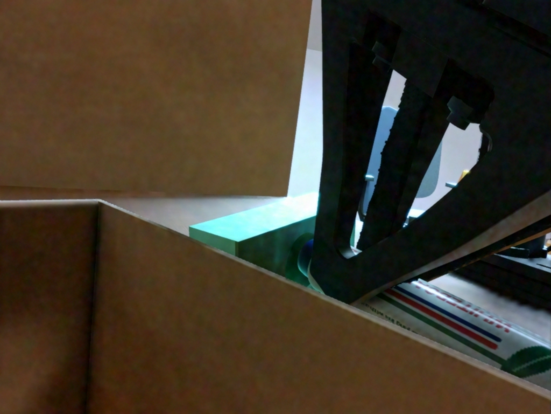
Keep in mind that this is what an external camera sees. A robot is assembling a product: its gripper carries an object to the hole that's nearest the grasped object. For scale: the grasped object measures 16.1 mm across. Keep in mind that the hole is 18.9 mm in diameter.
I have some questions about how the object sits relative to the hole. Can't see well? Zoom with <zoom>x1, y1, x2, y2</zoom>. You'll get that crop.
<zoom>261, 124, 551, 414</zoom>
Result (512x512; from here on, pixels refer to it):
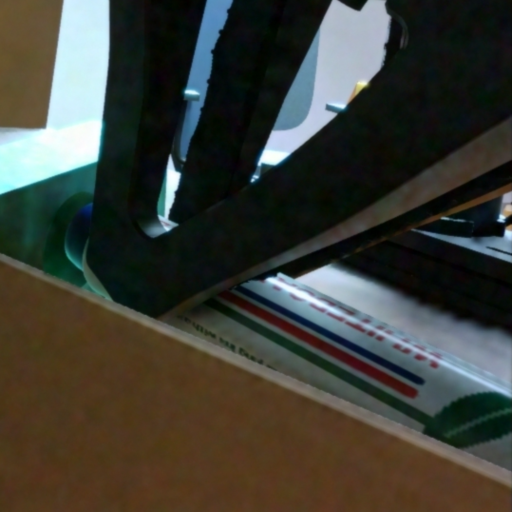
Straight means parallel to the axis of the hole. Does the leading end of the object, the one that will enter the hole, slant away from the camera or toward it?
away
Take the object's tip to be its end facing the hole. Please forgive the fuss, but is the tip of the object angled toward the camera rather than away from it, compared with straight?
No
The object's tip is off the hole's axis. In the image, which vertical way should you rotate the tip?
Down
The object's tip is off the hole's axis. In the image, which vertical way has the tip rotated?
Up
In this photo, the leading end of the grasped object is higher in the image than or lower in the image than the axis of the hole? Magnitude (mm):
Higher, 3 mm
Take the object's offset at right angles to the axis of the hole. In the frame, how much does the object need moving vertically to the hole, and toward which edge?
3 mm, toward the bottom edge
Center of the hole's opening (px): [76, 243]
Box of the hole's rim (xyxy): [42, 191, 106, 294]
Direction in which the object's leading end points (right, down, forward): [-0.60, -0.27, 0.75]
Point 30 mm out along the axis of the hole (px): [231, 291]
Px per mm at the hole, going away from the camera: 3.1
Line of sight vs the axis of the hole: 56°
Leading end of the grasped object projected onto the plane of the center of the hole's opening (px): [79, 229]
